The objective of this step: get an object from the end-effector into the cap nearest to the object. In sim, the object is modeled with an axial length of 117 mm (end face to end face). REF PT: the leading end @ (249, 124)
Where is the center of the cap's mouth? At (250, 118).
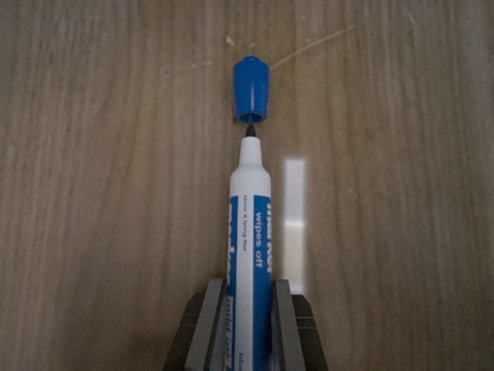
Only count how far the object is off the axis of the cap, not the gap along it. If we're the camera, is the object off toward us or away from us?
away from us

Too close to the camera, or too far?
Too far.

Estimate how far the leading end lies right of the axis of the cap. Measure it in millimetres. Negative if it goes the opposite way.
-0.5

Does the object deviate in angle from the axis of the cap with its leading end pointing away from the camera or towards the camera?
Away

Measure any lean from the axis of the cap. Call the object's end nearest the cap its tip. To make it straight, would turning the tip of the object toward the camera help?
Yes
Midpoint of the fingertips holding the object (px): (248, 310)
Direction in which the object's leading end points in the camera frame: [0.01, -0.97, 0.24]
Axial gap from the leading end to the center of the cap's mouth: 2.3 mm
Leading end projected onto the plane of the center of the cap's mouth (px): (249, 119)
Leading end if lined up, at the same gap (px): (250, 122)
